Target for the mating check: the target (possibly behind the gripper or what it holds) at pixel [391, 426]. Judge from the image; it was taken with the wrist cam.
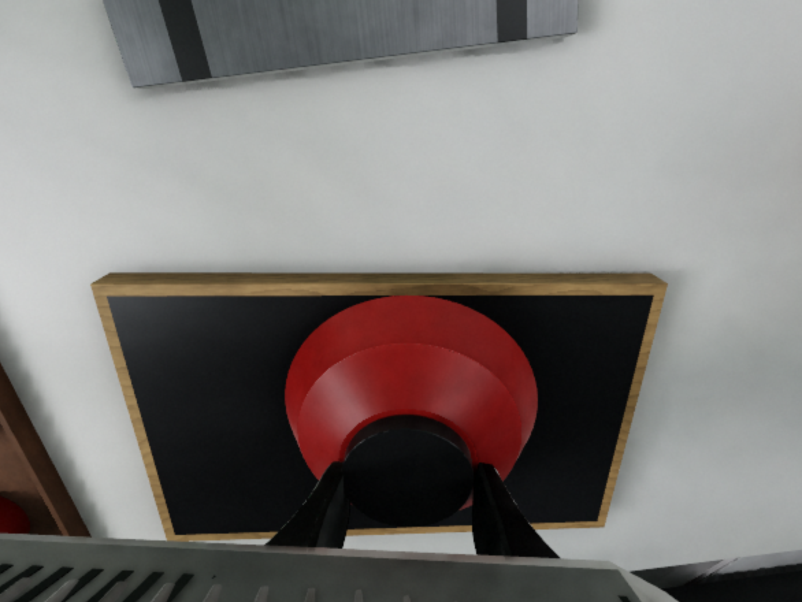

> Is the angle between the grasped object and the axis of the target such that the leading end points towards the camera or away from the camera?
Towards
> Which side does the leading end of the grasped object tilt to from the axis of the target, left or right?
Right
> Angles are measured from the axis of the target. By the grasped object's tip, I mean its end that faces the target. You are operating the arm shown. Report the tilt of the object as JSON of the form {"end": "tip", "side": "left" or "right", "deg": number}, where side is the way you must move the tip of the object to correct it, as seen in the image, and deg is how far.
{"end": "tip", "side": "left", "deg": 4}
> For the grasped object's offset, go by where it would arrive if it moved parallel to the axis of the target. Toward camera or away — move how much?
18.0 mm away from the camera.
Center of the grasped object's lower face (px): (411, 410)
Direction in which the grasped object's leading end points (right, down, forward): [0.02, -0.46, 0.89]
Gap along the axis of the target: 13.1 mm
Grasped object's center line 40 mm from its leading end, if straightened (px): (415, 478)
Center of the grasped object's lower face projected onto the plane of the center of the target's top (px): (409, 393)
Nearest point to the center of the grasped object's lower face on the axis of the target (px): (391, 445)
